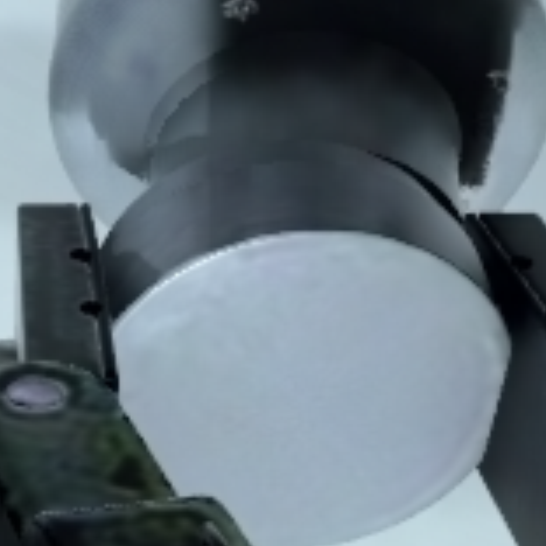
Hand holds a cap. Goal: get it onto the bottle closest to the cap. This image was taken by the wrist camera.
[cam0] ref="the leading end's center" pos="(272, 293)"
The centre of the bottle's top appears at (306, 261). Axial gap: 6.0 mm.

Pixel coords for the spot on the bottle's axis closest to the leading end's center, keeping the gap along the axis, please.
(309, 304)

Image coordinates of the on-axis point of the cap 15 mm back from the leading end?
(294, 392)

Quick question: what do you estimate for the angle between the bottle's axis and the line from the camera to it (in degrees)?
46.0°

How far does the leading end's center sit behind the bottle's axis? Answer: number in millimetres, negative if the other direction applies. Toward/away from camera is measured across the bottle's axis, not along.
-1.9

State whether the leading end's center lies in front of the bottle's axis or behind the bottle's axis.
In front

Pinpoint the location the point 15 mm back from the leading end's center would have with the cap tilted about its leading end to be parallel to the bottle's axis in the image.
(277, 410)

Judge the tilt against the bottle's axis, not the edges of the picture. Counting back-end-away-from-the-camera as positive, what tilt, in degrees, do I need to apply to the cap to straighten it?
8.4 degrees

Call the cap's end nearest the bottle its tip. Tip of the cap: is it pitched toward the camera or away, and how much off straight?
Away, 8.4°

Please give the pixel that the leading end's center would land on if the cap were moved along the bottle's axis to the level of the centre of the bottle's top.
(270, 250)

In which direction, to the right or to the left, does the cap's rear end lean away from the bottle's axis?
Right

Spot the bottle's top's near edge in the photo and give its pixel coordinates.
(301, 144)

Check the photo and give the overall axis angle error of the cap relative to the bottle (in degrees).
10.6°
